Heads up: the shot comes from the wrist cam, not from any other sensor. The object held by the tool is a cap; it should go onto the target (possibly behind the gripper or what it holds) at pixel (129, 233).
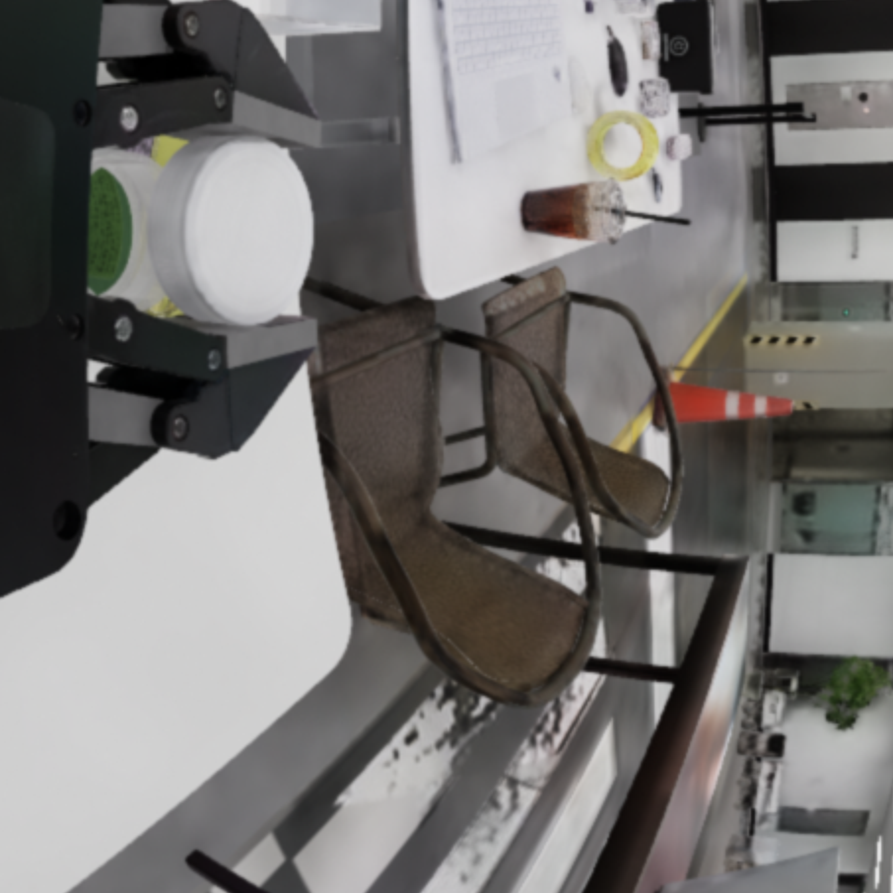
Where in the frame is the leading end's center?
[217, 229]
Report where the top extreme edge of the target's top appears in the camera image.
[133, 151]
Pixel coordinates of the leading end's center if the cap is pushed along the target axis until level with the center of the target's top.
[166, 227]
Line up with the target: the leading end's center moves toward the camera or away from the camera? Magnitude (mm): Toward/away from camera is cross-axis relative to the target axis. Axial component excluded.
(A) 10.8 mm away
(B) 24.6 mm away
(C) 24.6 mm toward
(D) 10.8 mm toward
D
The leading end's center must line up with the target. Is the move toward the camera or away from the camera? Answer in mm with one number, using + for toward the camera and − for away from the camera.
10.8
